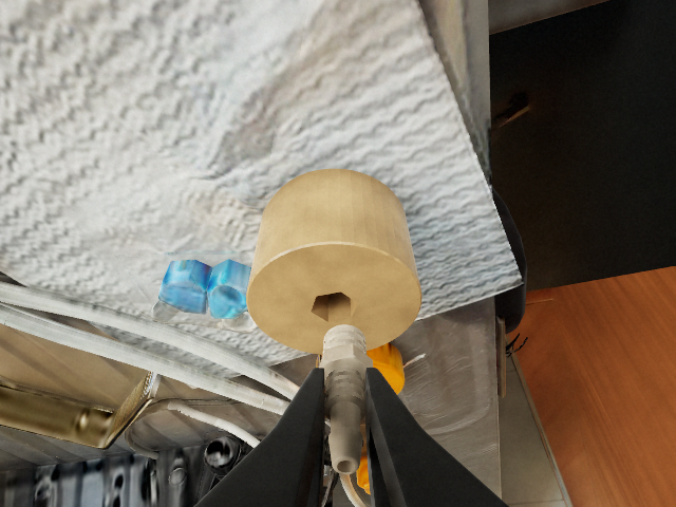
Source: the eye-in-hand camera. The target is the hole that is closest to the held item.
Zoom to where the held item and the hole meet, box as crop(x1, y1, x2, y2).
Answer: crop(210, 197, 520, 507)
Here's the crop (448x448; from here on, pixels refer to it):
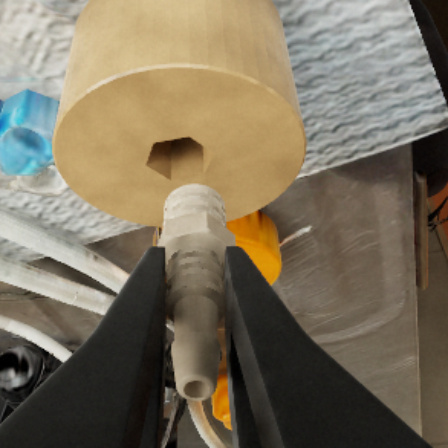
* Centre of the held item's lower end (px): (194, 207)
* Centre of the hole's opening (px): (179, 159)
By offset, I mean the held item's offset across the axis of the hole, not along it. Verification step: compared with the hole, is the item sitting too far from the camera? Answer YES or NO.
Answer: NO
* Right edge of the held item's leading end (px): (224, 207)
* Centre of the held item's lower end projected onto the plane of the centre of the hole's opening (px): (193, 145)
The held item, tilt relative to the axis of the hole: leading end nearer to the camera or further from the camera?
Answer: Further
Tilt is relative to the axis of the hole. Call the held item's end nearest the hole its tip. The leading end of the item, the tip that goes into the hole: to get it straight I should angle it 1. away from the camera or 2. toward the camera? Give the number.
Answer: 2
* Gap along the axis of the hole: 18 mm
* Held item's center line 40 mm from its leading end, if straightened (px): (199, 403)
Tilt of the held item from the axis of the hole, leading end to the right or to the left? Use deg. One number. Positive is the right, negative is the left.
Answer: 1
